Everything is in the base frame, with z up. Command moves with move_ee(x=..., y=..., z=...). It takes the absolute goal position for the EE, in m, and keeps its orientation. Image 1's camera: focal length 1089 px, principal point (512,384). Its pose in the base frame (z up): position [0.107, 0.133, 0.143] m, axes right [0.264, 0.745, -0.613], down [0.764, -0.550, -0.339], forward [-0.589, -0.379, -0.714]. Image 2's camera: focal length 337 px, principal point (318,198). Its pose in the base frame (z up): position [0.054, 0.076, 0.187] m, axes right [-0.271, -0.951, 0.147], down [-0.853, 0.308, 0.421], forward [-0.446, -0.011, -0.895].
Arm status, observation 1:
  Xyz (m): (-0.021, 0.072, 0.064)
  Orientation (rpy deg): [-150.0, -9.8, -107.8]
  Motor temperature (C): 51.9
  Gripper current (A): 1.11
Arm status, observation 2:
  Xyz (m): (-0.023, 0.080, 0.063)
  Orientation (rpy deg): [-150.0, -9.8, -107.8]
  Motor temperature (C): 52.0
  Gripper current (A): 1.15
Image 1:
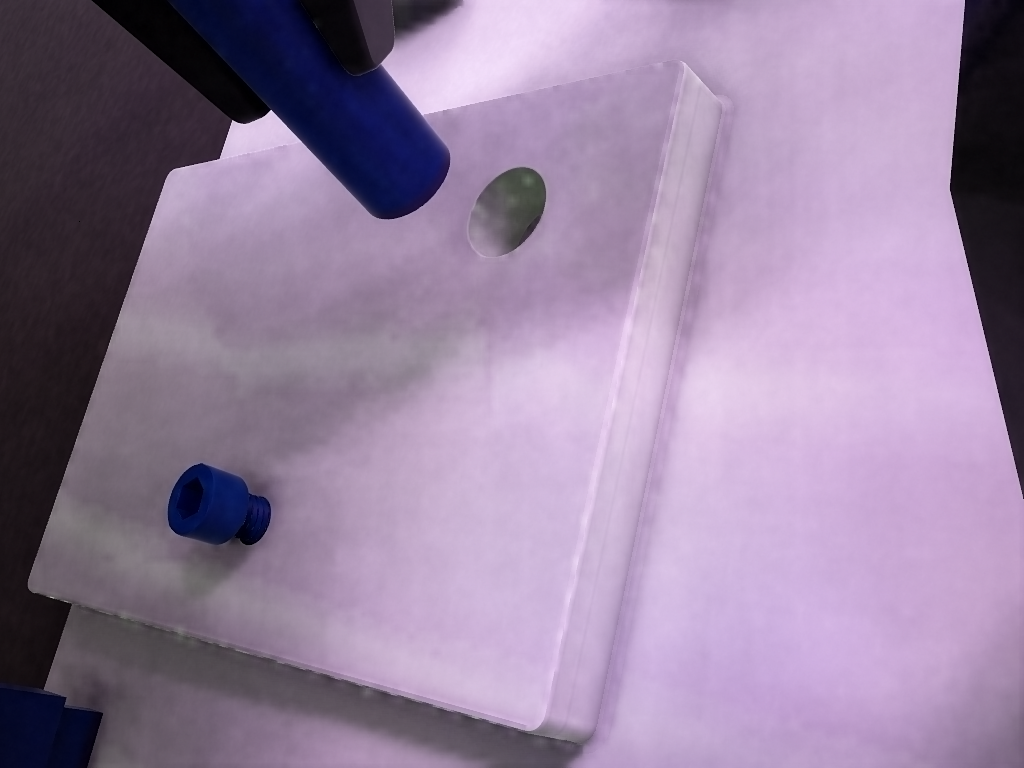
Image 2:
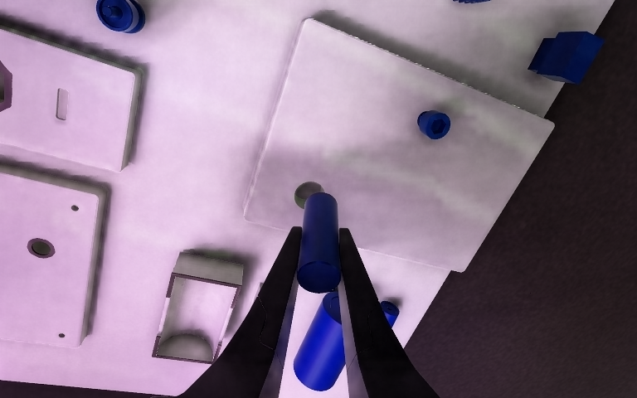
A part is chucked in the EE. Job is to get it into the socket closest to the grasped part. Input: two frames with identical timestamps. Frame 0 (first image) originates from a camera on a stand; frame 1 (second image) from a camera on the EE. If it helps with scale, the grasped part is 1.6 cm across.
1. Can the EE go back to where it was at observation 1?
move_ee(x=-0.021, y=0.072, z=0.064)
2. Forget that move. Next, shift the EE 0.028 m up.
move_ee(x=-0.023, y=0.080, z=0.091)
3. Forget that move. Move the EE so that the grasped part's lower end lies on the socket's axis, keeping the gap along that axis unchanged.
move_ee(x=-0.026, y=0.084, z=0.063)
